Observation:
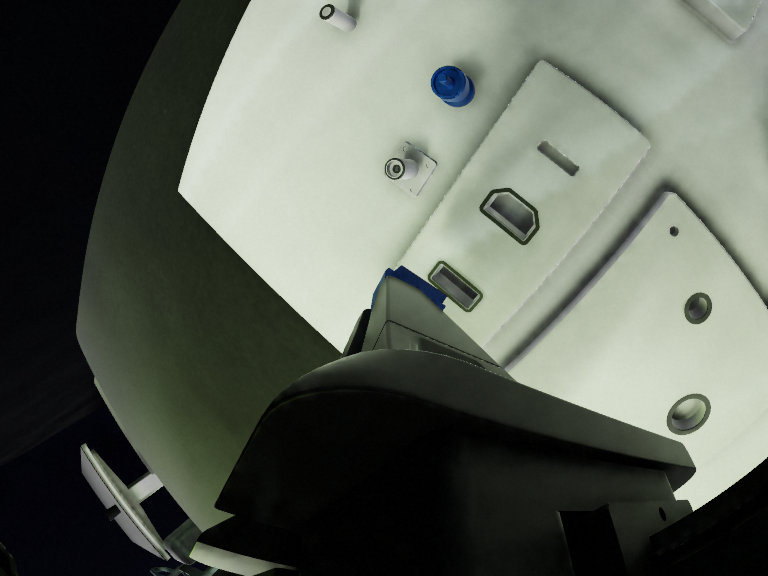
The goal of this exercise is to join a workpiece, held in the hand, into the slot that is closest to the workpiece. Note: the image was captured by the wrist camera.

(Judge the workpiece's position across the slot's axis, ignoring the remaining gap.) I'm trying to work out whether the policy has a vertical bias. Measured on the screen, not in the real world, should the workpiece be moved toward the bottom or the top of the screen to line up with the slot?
Bottom
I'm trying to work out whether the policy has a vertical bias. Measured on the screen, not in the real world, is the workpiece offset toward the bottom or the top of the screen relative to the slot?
Top
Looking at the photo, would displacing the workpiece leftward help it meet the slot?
No
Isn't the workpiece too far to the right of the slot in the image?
No
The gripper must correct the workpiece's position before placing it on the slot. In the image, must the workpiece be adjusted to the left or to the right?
To the right
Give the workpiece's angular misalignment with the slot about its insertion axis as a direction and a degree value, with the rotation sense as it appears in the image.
anticlockwise 4.9 deg
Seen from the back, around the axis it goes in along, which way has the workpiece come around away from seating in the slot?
Counterclockwise
